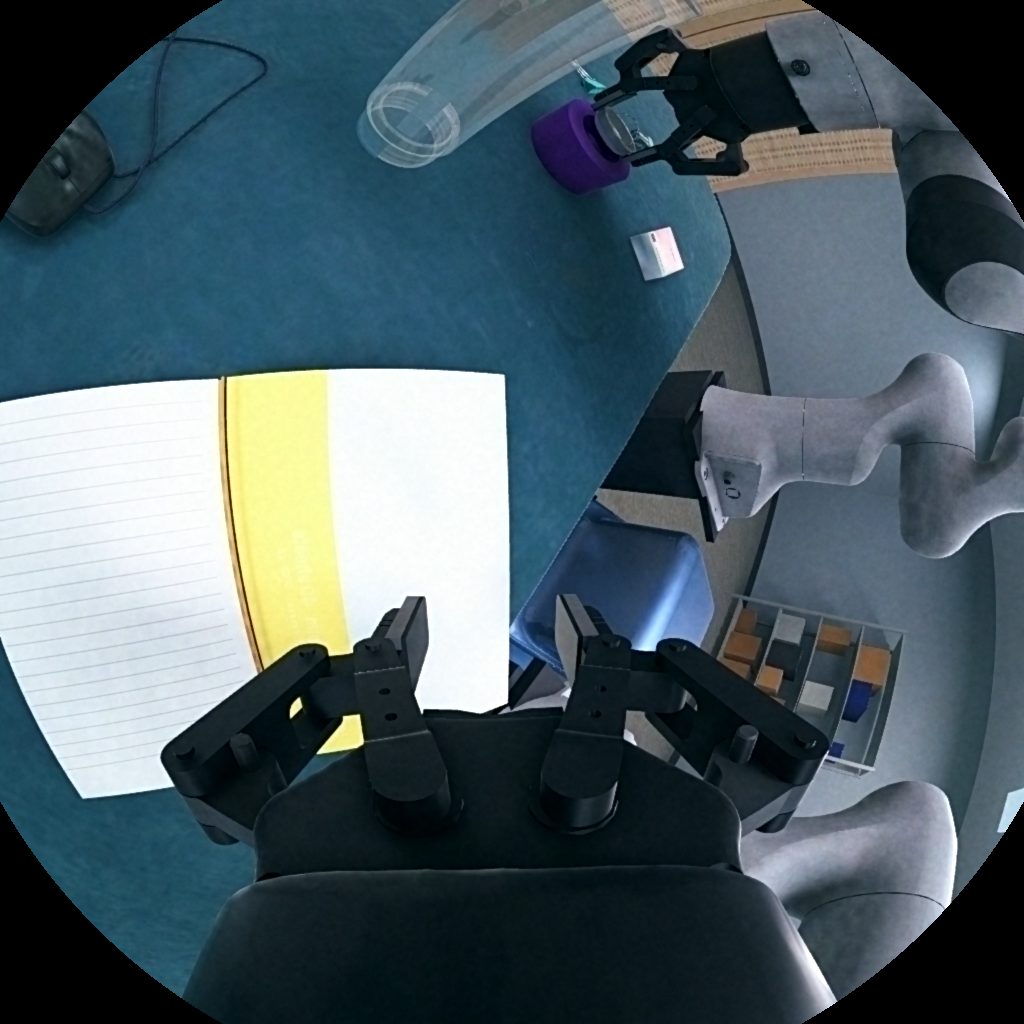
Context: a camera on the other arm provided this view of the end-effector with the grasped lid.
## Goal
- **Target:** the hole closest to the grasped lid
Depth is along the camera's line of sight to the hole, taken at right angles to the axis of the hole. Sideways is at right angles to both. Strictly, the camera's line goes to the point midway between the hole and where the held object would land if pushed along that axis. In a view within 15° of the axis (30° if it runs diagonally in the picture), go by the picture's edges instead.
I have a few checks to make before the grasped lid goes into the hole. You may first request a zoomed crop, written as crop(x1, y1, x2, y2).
crop(570, 80, 680, 190)
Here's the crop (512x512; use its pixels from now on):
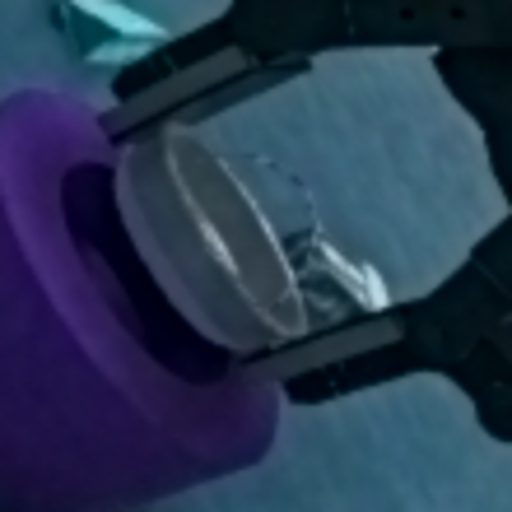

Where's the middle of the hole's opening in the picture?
[149, 271]

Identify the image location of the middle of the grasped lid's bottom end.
[171, 257]

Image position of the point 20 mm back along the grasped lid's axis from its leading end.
[263, 221]

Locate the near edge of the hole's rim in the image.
[99, 294]

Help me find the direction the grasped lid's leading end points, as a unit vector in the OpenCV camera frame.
[-0.75, -0.03, 0.66]

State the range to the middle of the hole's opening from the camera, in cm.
41.4 cm

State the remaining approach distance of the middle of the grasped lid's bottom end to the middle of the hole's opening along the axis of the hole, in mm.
5.3 mm

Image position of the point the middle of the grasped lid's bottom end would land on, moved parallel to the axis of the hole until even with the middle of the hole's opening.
[148, 267]

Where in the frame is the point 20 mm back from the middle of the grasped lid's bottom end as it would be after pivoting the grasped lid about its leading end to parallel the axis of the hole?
[259, 221]

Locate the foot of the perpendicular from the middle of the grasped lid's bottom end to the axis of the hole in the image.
[172, 262]

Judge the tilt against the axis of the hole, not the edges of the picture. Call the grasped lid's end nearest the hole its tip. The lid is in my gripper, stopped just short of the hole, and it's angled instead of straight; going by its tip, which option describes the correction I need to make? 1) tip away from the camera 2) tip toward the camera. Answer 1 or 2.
1

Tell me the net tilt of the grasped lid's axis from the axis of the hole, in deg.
7

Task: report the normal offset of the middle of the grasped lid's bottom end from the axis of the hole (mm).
1.3
